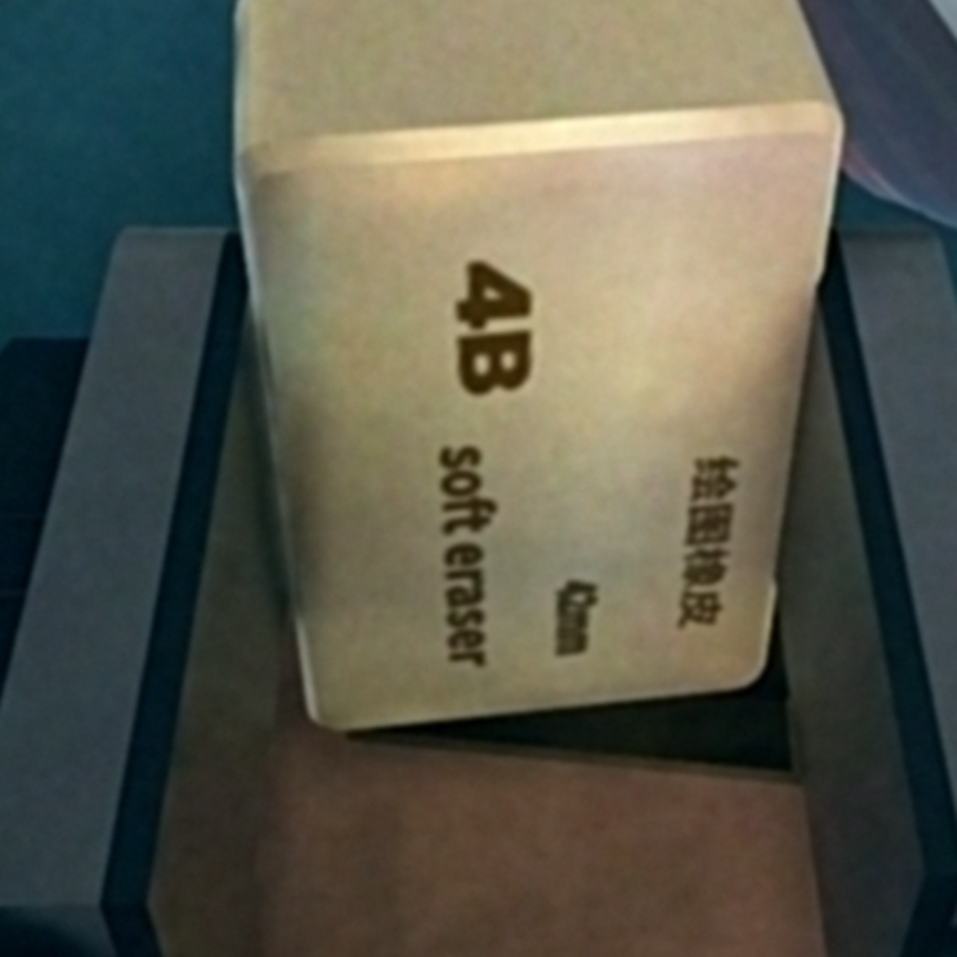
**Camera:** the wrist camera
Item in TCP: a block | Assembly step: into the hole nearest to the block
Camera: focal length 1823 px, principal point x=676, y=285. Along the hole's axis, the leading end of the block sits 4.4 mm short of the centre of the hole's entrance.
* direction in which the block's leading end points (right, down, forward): [-0.04, 0.73, 0.68]
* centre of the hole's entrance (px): x=627, y=634
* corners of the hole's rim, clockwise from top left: x=388, y=497, x=851, y=554, x=883, y=781, x=363, y=729
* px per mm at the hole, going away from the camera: 12.1
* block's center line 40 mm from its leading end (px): x=522, y=111

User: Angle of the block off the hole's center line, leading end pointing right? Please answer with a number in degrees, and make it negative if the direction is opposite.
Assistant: +10.0

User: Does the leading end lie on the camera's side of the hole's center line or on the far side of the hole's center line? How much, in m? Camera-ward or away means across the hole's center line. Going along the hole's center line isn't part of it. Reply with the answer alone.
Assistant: camera's side, 0.006 m

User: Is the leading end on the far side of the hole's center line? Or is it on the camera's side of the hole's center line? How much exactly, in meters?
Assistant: camera's side, 0.006 m

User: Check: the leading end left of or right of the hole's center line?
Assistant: left
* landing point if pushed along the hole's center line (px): x=520, y=675
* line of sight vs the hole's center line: 39.2 degrees

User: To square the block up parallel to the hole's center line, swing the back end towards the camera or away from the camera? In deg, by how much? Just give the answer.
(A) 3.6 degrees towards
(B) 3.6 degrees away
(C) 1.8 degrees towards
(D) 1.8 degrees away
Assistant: B

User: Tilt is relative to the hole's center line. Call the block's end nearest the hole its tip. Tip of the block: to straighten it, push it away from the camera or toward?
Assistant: Toward
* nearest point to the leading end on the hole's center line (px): x=642, y=592

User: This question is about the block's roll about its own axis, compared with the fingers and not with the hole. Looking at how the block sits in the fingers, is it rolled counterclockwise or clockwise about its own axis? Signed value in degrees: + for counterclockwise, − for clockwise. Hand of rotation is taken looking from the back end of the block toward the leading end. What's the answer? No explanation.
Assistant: +6.0

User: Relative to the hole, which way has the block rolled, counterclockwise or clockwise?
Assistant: counterclockwise
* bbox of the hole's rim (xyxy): [363, 497, 883, 781]
